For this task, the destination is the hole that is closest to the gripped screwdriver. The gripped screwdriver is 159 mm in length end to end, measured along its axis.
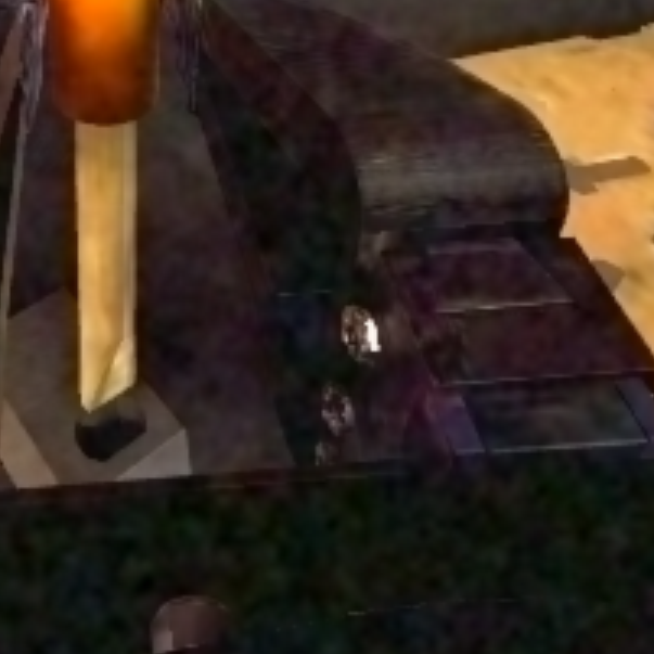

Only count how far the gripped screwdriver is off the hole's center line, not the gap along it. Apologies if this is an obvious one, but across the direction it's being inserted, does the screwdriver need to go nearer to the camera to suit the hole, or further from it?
nearer

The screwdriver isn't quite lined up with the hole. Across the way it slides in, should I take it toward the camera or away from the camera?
toward

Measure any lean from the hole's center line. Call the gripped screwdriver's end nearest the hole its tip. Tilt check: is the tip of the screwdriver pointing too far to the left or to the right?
left
